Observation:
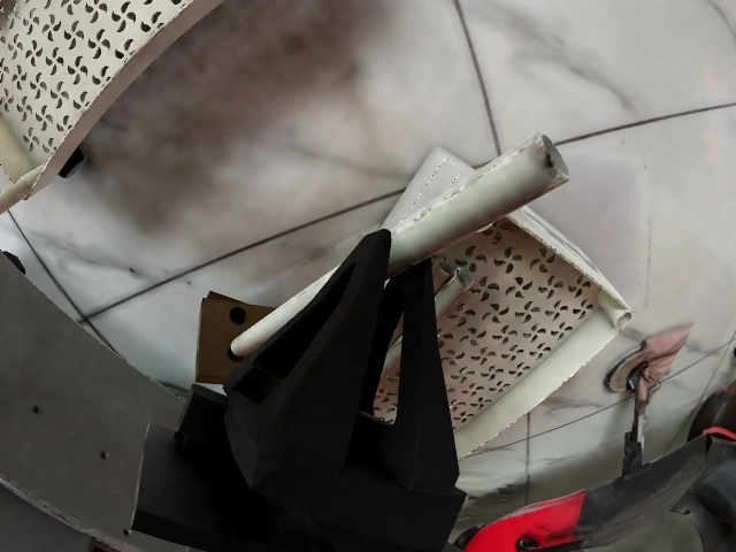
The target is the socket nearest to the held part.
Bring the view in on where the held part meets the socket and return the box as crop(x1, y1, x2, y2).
crop(180, 300, 300, 420)
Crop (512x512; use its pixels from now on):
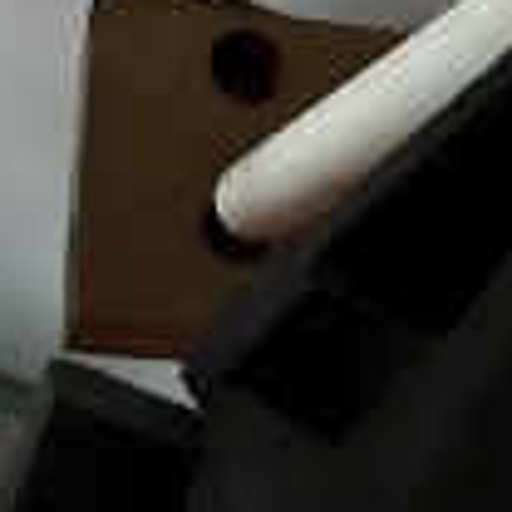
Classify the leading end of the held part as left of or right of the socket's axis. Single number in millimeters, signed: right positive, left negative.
-1
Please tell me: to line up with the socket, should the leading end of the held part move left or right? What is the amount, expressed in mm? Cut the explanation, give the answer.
right, 1 mm
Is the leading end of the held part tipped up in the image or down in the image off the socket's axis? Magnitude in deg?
up, 6°
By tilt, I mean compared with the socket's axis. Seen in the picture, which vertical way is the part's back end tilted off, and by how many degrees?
Down, 6°
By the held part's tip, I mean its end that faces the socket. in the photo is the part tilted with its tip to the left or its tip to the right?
left
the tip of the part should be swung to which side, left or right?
right
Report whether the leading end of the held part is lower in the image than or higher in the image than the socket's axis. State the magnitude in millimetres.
0 mm
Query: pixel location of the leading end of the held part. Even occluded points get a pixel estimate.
[253, 201]
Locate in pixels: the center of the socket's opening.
[241, 225]
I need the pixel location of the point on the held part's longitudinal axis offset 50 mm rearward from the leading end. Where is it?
[340, 147]
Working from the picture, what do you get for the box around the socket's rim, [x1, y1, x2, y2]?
[201, 185, 281, 265]
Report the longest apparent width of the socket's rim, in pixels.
83 px
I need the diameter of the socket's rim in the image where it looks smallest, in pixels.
76 px
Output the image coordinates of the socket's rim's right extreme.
[281, 233]
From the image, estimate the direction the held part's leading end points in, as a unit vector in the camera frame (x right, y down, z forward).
[-0.59, 0.34, 0.73]
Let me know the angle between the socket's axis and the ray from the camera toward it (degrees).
19°
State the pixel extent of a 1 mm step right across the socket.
5.0
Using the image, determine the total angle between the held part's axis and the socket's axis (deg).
9°
